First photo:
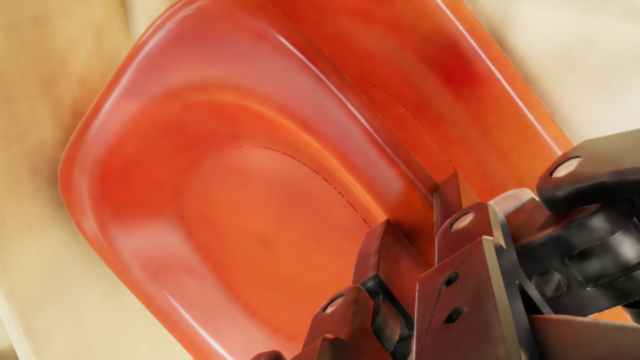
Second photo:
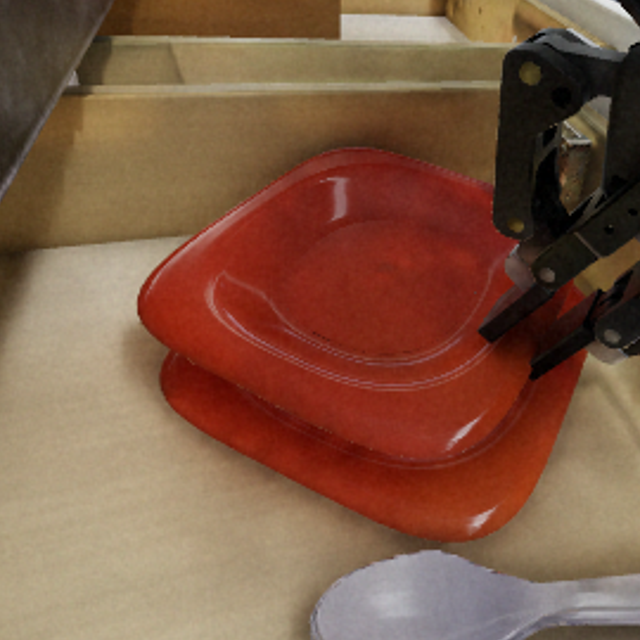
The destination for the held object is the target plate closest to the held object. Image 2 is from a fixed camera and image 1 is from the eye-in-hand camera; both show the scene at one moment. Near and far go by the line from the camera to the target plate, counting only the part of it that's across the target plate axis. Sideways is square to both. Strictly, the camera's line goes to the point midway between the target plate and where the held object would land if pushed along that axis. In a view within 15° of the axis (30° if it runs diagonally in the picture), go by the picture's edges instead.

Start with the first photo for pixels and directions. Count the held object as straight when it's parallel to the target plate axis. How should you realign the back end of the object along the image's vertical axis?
Tilt it up
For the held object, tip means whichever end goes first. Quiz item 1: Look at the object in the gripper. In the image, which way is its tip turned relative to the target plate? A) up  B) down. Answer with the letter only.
A
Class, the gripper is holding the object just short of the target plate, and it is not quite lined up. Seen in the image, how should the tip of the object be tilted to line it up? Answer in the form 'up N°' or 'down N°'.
down 4°
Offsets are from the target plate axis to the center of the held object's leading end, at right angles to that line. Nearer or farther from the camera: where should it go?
nearer
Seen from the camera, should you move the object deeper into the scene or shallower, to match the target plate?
Shallower
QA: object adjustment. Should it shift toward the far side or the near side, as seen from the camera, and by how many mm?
Near side, 10 mm
